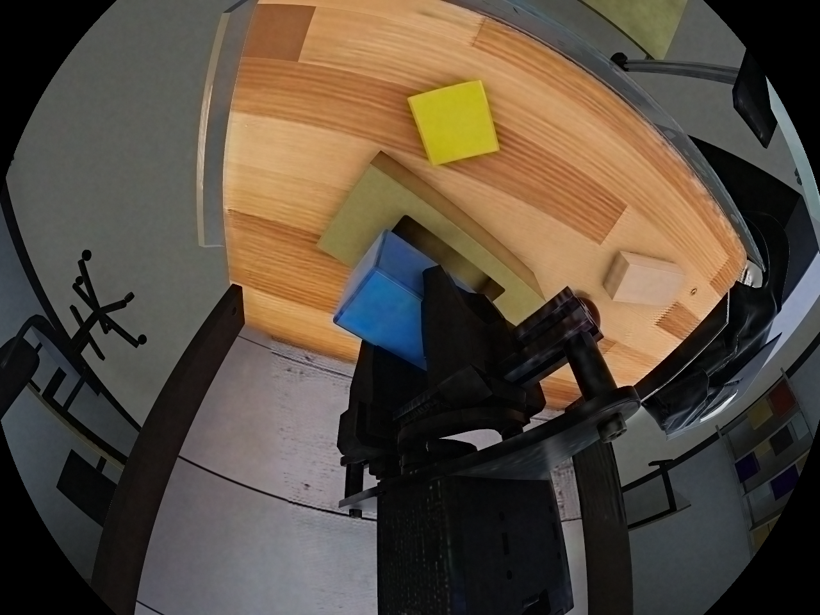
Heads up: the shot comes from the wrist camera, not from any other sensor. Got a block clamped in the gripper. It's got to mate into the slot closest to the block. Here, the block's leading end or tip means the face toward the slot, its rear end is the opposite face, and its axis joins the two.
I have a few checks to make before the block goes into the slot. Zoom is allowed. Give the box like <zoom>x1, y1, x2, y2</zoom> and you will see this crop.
<zoom>290, 110, 570, 390</zoom>
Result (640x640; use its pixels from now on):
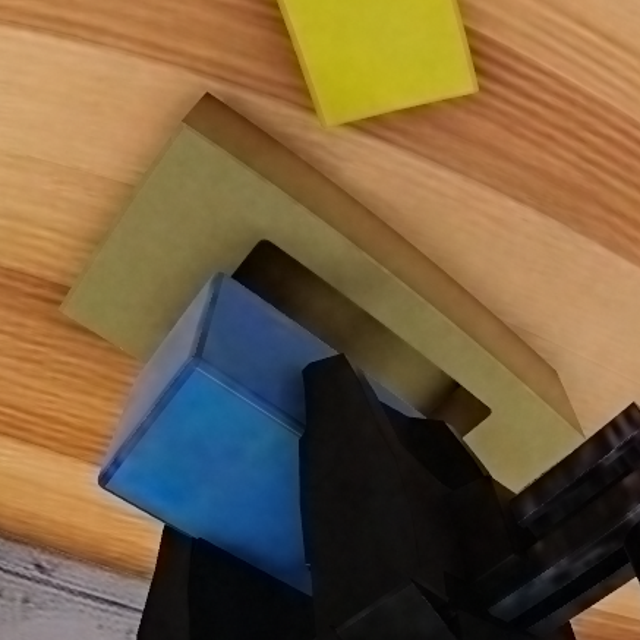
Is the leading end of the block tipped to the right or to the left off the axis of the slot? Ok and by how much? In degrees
1° left
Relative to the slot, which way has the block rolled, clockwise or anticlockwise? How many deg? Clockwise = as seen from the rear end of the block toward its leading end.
0°
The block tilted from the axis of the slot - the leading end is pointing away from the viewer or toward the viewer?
Away
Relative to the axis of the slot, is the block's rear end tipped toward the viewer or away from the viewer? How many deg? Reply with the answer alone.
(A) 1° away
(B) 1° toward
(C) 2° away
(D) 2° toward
D
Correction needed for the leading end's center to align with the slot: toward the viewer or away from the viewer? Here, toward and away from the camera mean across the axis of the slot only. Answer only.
Away
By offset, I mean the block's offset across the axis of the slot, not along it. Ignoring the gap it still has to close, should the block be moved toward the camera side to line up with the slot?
No
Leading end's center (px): (310, 417)
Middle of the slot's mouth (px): (340, 378)
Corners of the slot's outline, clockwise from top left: (263, 236), (495, 411), (398, 489), (174, 347)
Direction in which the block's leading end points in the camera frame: [0.06, -0.63, 0.77]
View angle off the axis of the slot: 35°
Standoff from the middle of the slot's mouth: 0.020 m
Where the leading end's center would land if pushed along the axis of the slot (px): (313, 357)
